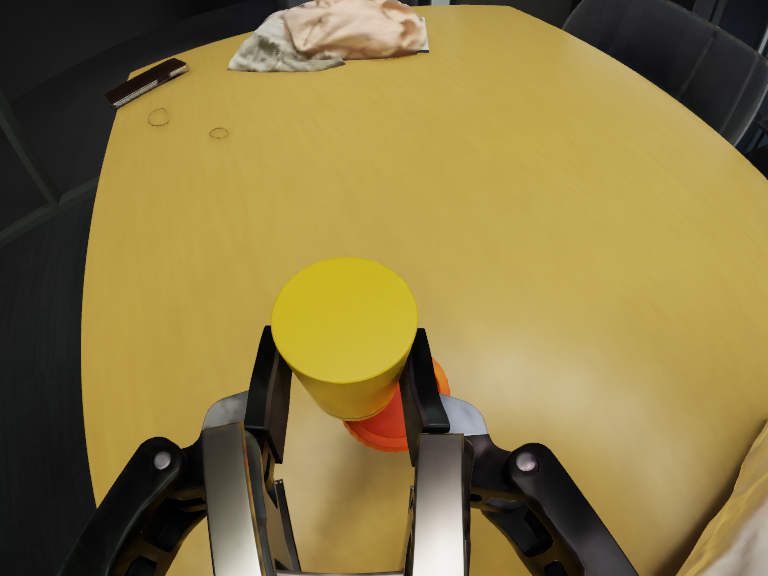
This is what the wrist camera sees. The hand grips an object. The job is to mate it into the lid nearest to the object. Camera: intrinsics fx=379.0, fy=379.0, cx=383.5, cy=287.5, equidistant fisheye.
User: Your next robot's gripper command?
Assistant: Move the object 16.5 mm right and 1.7 mm closer to the camera. Then guide it straight in.

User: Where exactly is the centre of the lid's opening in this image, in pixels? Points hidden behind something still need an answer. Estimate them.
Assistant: (394, 392)

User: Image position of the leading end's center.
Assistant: (352, 379)

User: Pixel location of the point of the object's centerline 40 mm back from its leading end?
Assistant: (345, 329)

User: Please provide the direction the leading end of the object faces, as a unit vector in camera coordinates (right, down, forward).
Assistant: [-0.02, 0.59, 0.81]

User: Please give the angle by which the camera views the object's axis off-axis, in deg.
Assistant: 22 degrees

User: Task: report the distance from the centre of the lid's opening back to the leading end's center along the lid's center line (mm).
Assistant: 13.7 mm

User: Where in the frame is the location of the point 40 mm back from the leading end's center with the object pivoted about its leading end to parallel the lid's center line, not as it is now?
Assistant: (343, 331)

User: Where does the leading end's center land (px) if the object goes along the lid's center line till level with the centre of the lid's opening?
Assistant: (354, 390)
